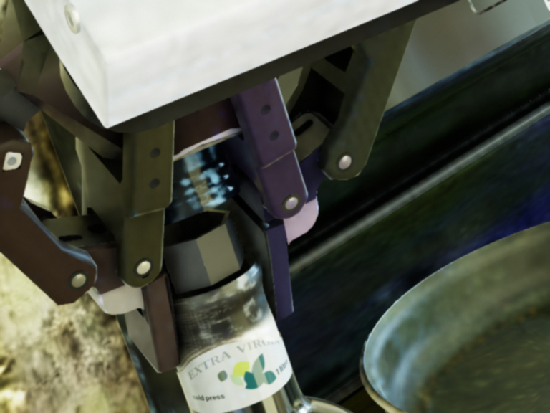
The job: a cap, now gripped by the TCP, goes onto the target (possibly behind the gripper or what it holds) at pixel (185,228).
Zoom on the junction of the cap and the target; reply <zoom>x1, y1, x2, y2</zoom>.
<zoom>90, 80, 310, 300</zoom>
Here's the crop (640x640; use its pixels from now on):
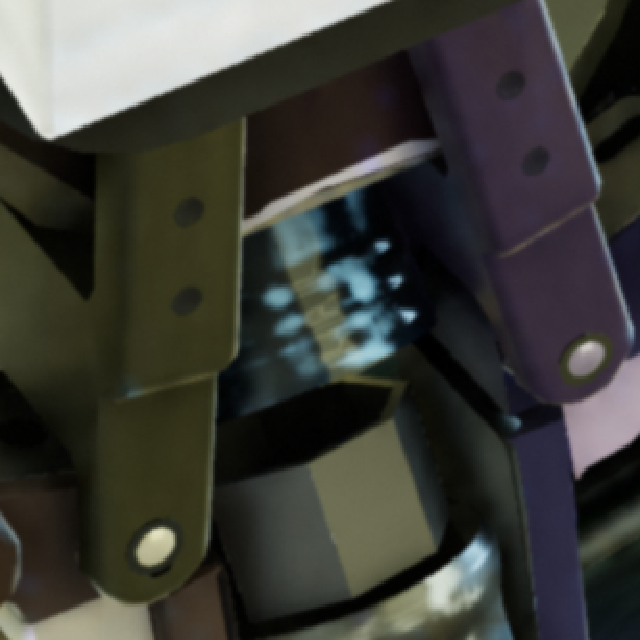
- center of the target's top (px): (277, 431)
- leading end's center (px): (281, 381)
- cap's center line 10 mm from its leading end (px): (243, 284)
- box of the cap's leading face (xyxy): [123, 317, 438, 447]
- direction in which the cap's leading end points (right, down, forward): [0.36, 0.93, 0.12]
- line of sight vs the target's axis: 73.7°
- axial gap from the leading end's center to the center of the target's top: 5 mm
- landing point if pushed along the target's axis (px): (299, 432)

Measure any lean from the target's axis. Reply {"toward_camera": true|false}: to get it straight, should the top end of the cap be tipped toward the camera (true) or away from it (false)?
{"toward_camera": true}

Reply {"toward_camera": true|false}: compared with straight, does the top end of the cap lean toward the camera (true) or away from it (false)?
{"toward_camera": false}

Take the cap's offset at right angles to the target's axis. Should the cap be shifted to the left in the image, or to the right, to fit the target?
It should be shifted to the left.

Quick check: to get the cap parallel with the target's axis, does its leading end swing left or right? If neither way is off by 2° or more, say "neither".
left

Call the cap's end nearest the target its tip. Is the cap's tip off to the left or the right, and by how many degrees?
The right, 2.6°

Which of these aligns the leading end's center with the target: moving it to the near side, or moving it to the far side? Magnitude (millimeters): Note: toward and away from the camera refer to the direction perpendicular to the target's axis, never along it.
3 mm to the far side

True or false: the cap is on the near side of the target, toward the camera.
True
